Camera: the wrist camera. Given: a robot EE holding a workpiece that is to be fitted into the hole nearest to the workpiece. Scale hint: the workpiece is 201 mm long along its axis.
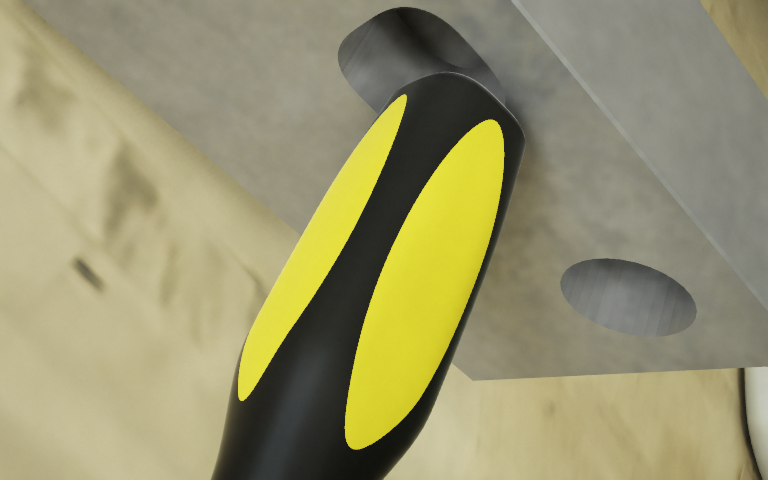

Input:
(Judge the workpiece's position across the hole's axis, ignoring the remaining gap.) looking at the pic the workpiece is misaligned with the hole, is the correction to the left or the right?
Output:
to the left

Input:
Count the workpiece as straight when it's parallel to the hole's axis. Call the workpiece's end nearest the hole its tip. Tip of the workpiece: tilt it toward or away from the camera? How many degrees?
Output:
Away, 5.8°
